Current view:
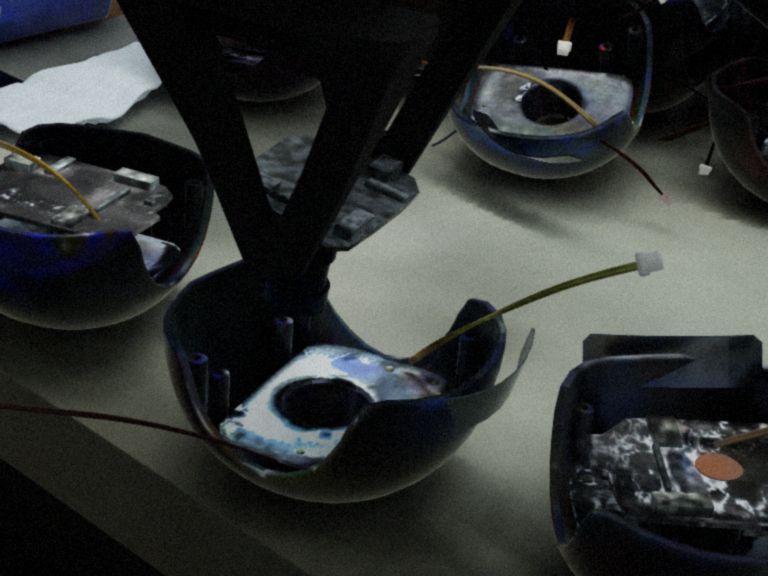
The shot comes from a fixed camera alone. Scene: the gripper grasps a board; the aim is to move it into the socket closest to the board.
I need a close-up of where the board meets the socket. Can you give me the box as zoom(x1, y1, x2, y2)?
zoom(140, 230, 470, 560)
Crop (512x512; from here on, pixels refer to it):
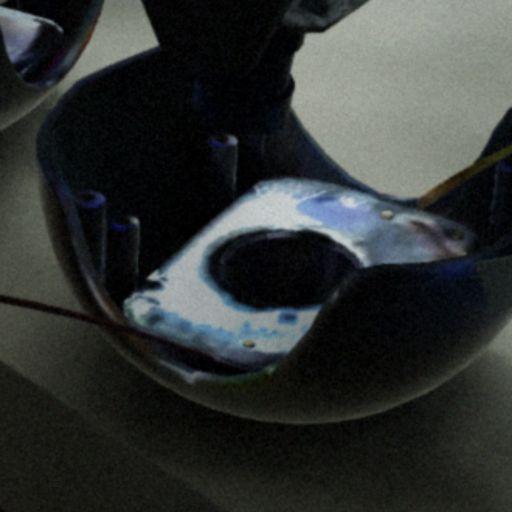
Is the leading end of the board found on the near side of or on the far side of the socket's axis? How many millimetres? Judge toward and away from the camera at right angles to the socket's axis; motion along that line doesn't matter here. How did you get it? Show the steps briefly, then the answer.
Leading end at (239, 109), socket at (292, 267)
Gap along the axis ≈ 27.2 mm
Pushed straight in, it lands at (229, 253)
Its miss has a component of 9.1 px to the far side
Scale that way ≈ 3.07 px/mm
Offset = 9.1 / 3.07 = 3.0 mm
So: 3.0 mm to the far side
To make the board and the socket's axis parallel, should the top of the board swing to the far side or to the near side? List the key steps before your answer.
Leading end at (239, 109)
10 mm back along its center line: (249, 58)
If it were straight, that would be at (242, 55)
The difference has a component of 2.6 px to the near side
At about 2.76 px/mm, that's 2.6 / 2.76 = 0.9 mm
Its top leans asin(0.9 / 10) = 5° that way, so its leading end points to the far side
So: Far side
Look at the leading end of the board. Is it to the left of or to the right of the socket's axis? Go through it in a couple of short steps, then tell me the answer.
Leading end at (239, 109), socket at (292, 267)
Gap along the axis ≈ 27.2 mm
Pushed straight in, it lands at (229, 253)
Its miss has a component of 63.7 px left
Scale that way ≈ 5.98 px/mm
Offset = 63.7 / 5.98 = 10.7 mm
So: Left
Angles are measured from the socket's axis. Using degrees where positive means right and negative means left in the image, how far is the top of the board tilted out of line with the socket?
7°
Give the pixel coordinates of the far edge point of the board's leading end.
(242, 83)
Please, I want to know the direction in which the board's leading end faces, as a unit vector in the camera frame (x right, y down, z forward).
[-0.20, 0.83, 0.53]
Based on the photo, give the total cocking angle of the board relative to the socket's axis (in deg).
9
